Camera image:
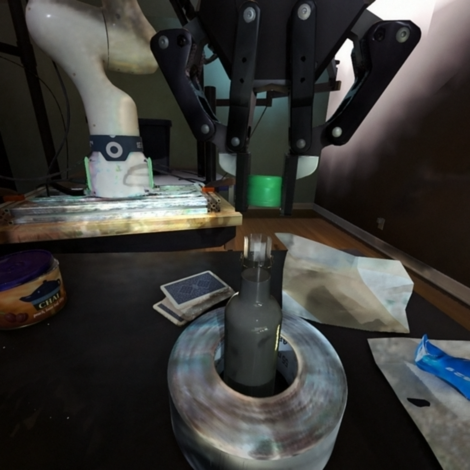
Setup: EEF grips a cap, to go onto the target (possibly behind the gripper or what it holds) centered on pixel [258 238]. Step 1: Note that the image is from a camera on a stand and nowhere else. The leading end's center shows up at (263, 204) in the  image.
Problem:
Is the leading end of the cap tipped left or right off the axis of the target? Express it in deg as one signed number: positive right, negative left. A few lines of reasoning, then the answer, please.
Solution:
Leading end at (263, 204)
10 mm back along its center line: (264, 189)
If it were straight, that would be at (264, 189)
The difference has a component of 0.2 px right
At about 1.52 px/mm, that's 0.2 / 1.52 = 0.1 mm
Its top leans asin(0.1 / 10) = 1° that way, so its leading end points left
Final answer: -1
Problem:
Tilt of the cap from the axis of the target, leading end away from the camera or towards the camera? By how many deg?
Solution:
6° towards
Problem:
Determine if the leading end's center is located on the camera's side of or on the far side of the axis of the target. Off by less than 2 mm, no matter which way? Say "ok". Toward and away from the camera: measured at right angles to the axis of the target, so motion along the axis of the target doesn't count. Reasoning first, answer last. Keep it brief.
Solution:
Leading end at (263, 204), target at (258, 238)
Gap along the axis ≈ 27.2 mm
Pushed straight on, it lands at (260, 241)
Its miss has a component of 3.2 px towards the camera
Scale that way ≈ 0.51 px/mm
Offset = 3.2 / 0.51 = 6.3 mm
Final answer: Camera's side
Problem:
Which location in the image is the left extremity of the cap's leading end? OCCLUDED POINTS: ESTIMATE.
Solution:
(244, 203)
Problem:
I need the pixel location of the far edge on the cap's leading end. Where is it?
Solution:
(263, 202)
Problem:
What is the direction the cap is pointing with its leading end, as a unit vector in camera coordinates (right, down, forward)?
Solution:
[-0.05, 0.97, 0.25]
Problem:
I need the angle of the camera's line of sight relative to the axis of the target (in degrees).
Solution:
68
